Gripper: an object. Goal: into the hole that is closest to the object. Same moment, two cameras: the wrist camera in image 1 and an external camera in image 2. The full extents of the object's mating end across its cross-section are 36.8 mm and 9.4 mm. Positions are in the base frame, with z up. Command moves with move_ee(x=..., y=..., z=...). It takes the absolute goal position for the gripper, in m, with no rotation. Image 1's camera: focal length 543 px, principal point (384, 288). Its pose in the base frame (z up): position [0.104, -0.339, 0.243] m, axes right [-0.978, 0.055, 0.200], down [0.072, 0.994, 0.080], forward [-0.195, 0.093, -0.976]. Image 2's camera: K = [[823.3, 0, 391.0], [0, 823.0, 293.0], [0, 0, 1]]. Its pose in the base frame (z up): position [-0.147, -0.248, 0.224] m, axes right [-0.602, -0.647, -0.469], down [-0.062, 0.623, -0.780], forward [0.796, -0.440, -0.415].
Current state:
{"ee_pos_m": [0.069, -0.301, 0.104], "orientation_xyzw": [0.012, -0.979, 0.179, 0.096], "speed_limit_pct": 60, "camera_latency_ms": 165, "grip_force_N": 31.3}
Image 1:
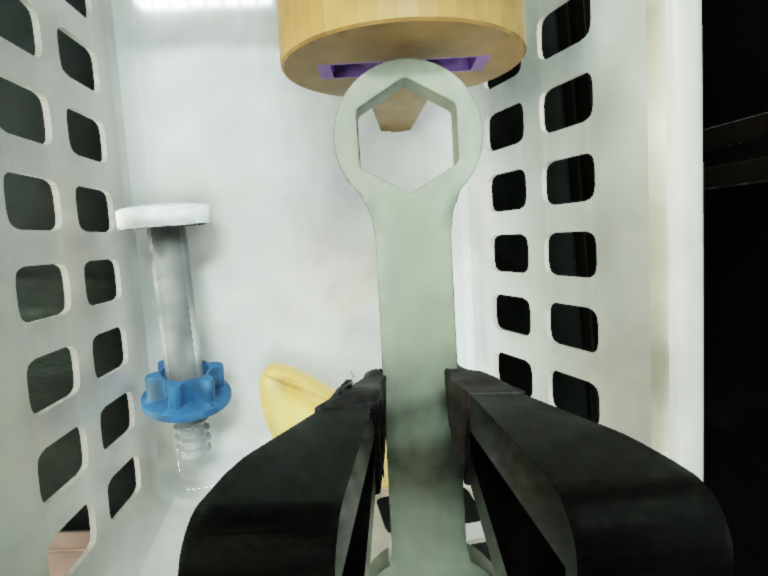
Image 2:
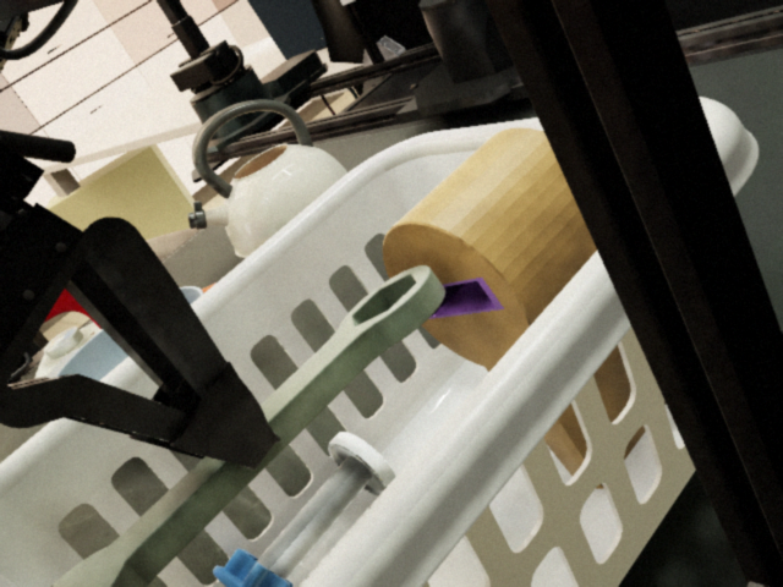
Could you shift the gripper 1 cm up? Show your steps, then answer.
Now at [0.069, -0.301, 0.104]
Move by [0.000, 0.000, 0.010]
x: 0.069 + 0.000 = 0.069
y: -0.301 + 0.000 = -0.301
z: 0.104 + 0.010 = 0.114
So: move_ee(x=0.069, y=-0.301, z=0.114)
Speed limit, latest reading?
60%
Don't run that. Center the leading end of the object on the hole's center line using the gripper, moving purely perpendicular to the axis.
move_ee(x=0.066, y=-0.301, z=0.092)
